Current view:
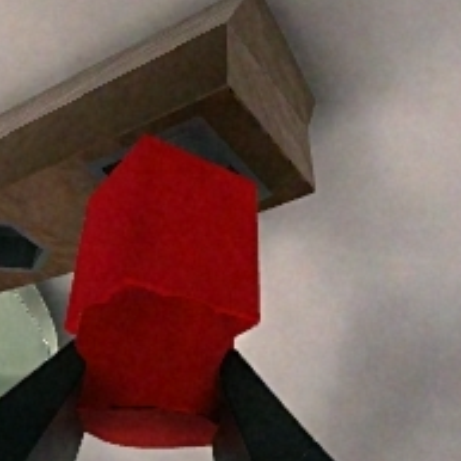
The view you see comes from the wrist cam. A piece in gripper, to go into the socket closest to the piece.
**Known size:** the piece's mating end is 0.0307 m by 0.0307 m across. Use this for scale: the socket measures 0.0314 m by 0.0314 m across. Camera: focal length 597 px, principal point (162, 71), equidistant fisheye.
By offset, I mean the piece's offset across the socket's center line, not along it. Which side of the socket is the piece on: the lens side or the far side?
the lens side
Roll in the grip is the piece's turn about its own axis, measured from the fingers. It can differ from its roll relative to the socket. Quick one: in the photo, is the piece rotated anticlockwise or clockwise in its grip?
It's rotated clockwise in its grip.
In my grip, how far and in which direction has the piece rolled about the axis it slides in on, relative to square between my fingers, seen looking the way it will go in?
29° clockwise
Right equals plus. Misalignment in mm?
-2 mm
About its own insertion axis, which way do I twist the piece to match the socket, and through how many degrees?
Clockwise, through 24 degrees.
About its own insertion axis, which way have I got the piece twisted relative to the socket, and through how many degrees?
Counterclockwise, through 24 degrees.
